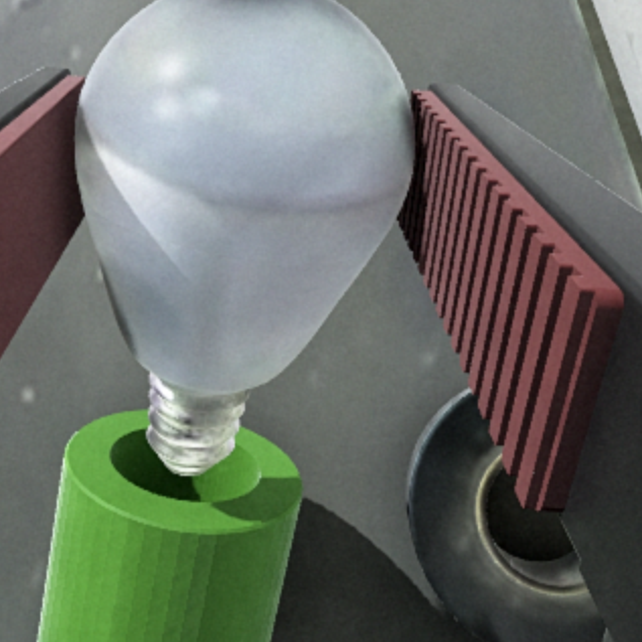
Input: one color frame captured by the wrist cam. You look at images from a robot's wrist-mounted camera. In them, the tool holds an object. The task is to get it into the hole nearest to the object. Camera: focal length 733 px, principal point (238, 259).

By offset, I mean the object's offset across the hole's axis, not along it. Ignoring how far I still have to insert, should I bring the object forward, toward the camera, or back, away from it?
I should bring it back.
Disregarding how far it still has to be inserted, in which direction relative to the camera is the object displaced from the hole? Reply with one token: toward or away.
toward
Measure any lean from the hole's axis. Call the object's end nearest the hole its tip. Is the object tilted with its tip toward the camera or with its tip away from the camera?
It's tilted 8° with its tip away from the camera.
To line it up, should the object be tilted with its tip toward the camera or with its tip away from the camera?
Tilt it 8° with its tip toward the camera.
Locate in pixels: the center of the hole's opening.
(186, 460)
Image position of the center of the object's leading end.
(185, 467)
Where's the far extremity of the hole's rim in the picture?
(192, 428)
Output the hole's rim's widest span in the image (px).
152
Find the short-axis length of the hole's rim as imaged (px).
72
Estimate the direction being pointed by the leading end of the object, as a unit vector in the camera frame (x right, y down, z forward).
[-0.17, 0.93, 0.33]
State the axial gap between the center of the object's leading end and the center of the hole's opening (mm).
6.1
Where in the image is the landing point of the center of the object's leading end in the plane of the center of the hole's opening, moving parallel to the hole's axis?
(180, 496)
